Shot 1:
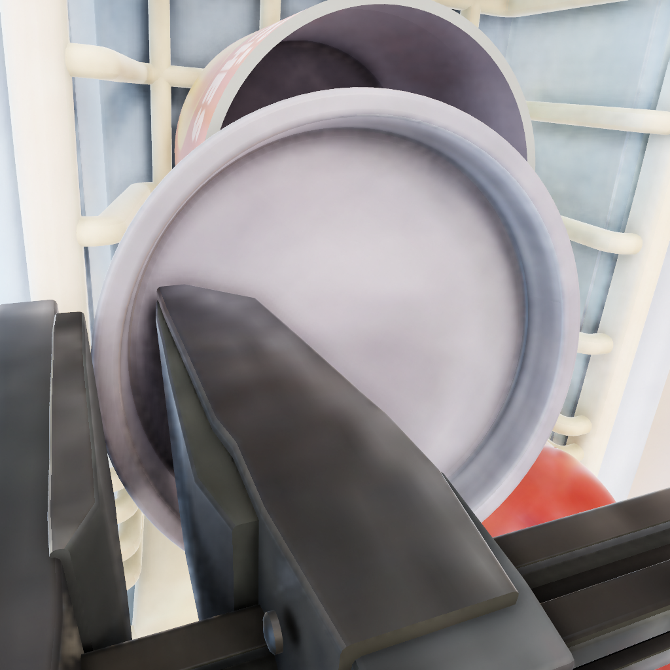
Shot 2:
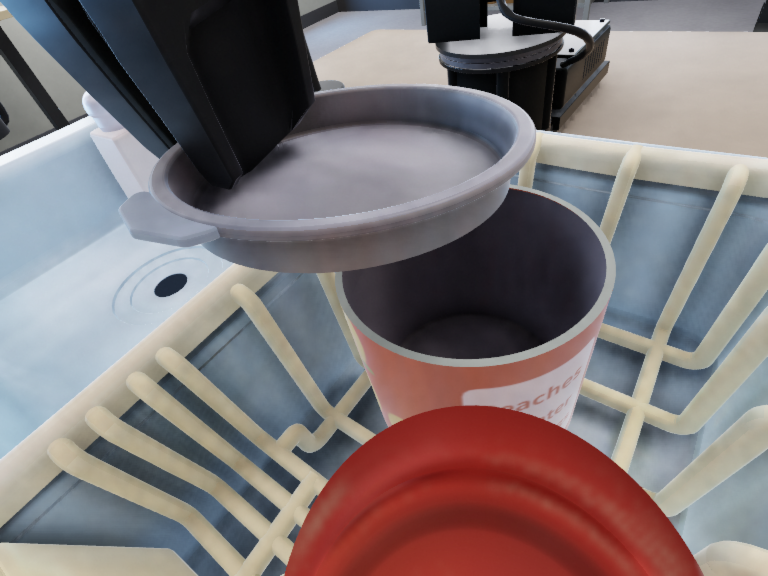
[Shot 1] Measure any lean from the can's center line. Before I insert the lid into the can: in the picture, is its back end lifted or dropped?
Lifted
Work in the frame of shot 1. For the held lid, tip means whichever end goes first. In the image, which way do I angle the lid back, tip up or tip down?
Tip up
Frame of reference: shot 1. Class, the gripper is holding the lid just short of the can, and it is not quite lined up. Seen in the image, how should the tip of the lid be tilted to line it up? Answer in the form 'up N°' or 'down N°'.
up 6.7°
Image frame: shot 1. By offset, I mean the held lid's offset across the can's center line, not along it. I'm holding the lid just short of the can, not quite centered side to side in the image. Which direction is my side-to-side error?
Leftward.
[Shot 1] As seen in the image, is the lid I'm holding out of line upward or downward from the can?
downward
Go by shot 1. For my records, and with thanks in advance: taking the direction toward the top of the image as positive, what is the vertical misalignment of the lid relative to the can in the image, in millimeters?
-15.2 mm
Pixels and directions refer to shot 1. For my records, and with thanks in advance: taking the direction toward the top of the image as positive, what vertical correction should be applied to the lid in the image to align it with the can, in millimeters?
+15.2 mm
